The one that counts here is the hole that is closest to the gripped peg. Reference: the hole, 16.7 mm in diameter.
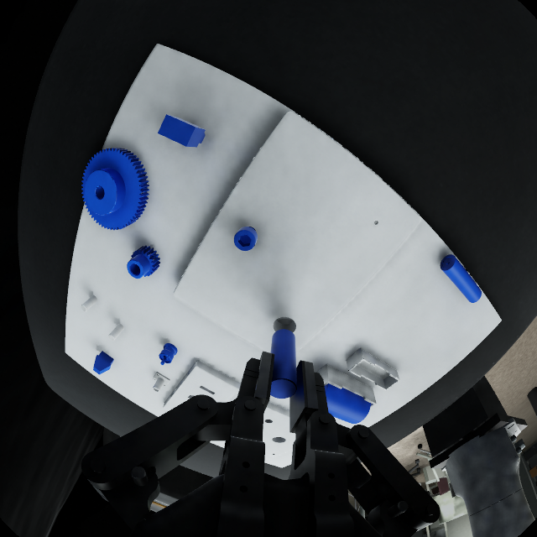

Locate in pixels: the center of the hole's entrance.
[284, 326]
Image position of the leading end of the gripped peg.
[283, 338]
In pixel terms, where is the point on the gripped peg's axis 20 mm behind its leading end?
[283, 356]
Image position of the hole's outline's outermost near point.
[285, 317]
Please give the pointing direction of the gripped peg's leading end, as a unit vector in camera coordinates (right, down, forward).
[0.07, -0.32, 0.95]
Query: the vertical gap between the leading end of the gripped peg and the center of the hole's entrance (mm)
13
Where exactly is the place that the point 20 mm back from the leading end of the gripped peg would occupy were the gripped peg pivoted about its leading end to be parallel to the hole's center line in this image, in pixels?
[281, 358]
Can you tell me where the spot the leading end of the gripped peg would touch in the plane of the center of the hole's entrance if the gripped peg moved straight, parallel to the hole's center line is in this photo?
[284, 326]
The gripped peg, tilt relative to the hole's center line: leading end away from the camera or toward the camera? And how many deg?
6° away
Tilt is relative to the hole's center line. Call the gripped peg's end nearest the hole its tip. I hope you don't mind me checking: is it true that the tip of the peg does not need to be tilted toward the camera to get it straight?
No
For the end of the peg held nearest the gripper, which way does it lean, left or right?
right
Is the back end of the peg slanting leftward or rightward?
It slants rightward.
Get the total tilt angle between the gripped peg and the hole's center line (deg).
7
